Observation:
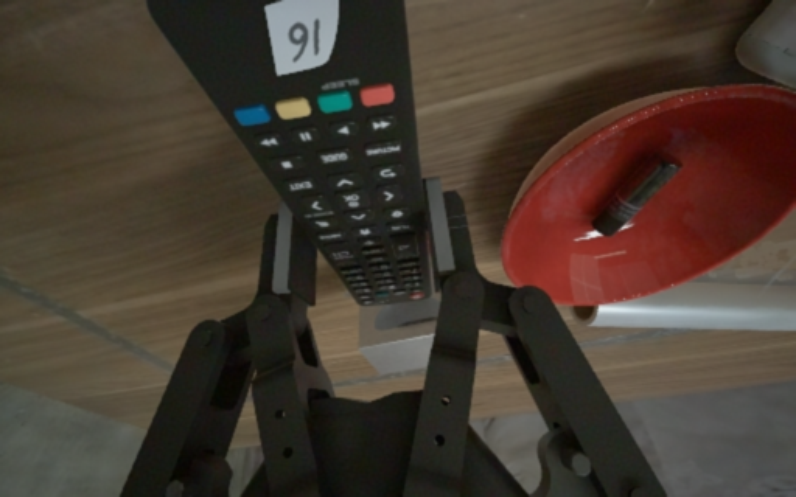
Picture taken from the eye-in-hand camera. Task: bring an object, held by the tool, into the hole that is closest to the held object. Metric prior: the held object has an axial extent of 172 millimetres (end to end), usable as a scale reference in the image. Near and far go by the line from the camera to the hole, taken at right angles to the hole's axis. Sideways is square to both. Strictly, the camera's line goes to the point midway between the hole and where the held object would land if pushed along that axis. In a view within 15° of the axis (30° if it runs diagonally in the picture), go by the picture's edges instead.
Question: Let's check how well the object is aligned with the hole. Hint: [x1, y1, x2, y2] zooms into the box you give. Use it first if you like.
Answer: [200, 40, 550, 390]
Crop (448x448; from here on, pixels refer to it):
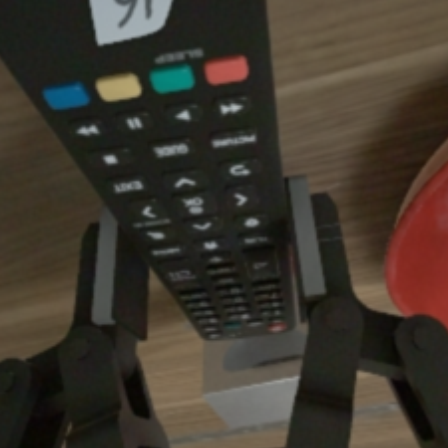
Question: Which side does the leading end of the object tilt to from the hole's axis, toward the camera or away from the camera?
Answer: away
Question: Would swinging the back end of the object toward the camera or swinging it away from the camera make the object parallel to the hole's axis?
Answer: away
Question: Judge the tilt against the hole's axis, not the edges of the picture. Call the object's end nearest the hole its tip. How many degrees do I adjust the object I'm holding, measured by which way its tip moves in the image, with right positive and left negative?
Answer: 4°
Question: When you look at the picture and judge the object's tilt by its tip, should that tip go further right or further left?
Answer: The tip should go further right.
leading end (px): [249, 326]
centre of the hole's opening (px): [266, 348]
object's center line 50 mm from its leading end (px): [231, 274]
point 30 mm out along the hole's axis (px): [247, 315]
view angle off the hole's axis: 34°
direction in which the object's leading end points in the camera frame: [0.13, 0.50, 0.86]
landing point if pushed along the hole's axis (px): [262, 349]
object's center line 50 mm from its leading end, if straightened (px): [210, 256]
